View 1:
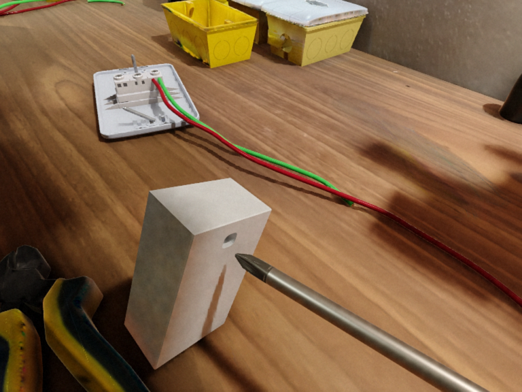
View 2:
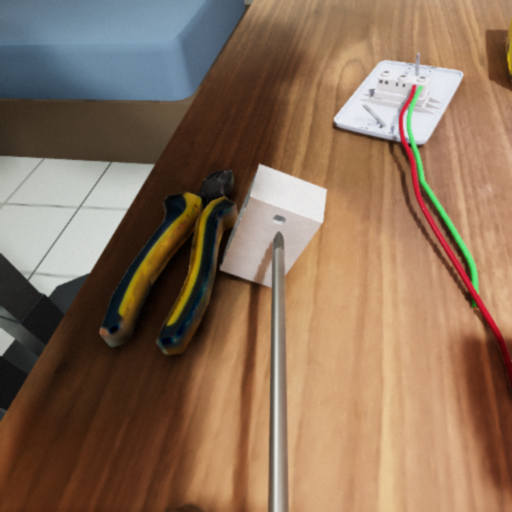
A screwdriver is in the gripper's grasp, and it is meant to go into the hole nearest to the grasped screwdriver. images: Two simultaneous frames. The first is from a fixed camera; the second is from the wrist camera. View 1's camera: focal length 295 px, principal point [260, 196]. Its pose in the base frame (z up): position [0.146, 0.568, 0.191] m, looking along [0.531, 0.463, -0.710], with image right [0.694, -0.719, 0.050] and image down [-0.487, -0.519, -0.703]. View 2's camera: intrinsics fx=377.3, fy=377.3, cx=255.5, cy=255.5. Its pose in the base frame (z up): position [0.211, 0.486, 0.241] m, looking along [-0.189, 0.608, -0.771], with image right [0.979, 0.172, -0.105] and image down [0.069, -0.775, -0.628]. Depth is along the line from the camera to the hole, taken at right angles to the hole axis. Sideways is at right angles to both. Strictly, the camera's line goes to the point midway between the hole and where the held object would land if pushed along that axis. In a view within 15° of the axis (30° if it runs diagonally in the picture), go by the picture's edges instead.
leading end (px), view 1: [235, 254]
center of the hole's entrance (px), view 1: [229, 240]
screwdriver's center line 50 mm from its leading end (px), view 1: [374, 338]
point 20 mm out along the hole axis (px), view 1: [271, 278]
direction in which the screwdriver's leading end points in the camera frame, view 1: [-0.81, -0.37, 0.46]
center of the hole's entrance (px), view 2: [279, 220]
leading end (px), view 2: [278, 231]
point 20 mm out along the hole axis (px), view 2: [272, 250]
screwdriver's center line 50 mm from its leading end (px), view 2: [278, 312]
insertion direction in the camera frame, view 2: [0.19, -0.77, 0.60]
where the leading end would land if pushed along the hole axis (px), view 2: [279, 227]
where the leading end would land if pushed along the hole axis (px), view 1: [229, 249]
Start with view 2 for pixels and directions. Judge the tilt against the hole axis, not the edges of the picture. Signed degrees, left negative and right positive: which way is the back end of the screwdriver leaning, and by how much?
+8°
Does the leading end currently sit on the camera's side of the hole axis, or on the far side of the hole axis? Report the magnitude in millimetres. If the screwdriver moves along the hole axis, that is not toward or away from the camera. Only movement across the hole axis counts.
far side, 5.2 mm
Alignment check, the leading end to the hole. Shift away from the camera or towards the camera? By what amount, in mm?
towards, 5.2 mm
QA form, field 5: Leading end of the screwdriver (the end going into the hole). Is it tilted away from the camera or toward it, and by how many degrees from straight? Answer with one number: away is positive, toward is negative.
8°
